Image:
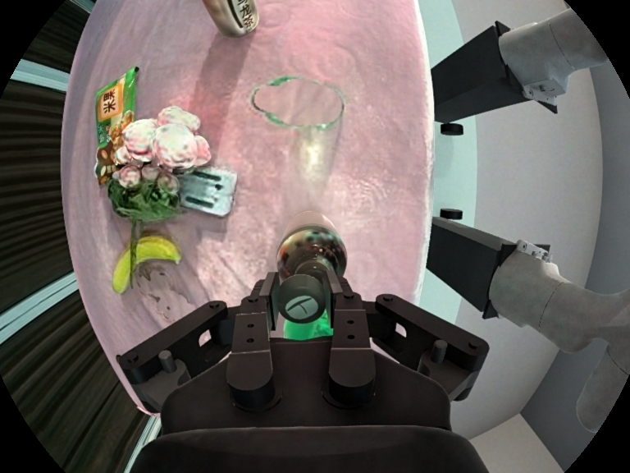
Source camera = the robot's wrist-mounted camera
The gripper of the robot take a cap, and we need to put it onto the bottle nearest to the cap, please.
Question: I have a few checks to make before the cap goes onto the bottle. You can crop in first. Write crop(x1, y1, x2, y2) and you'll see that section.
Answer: crop(260, 250, 360, 350)
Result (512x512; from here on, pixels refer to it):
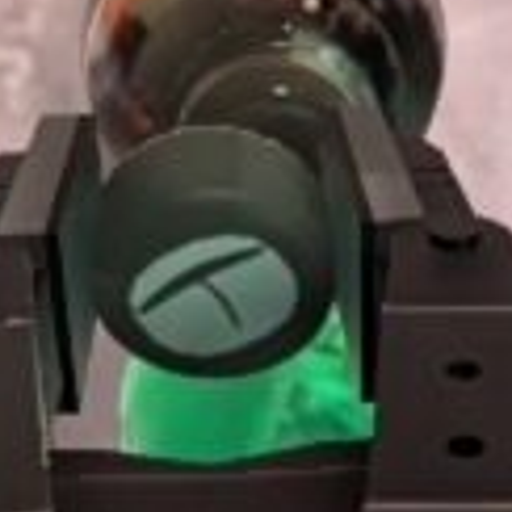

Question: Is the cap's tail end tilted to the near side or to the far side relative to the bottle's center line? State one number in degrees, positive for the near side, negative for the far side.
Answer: -8.8

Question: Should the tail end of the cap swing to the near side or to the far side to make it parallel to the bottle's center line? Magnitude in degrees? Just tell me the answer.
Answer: Near side, 8.8°

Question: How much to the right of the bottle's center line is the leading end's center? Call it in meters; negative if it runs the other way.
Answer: -0.0080
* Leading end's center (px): [213, 219]
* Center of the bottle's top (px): [271, 171]
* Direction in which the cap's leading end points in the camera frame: [-0.06, -0.38, 0.92]
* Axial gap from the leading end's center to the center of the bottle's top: 0.0128 m
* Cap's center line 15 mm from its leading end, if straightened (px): [213, 279]
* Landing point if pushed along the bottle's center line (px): [212, 176]
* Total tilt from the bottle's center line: 8.8°
